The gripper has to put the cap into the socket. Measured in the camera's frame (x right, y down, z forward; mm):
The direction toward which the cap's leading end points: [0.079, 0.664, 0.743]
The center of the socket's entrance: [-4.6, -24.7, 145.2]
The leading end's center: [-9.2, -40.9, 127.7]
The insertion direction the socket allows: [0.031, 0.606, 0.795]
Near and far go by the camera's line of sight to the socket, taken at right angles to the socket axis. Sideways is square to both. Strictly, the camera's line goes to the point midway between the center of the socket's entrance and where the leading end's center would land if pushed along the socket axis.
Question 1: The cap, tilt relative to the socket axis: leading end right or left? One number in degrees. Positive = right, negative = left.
2.4
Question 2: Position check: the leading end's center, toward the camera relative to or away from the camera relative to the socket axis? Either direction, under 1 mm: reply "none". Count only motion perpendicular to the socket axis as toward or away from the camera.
Away
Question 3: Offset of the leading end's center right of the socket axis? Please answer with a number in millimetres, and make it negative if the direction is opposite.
-3.7
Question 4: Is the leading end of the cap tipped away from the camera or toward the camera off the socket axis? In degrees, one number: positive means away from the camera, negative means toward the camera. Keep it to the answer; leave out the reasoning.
-4.7
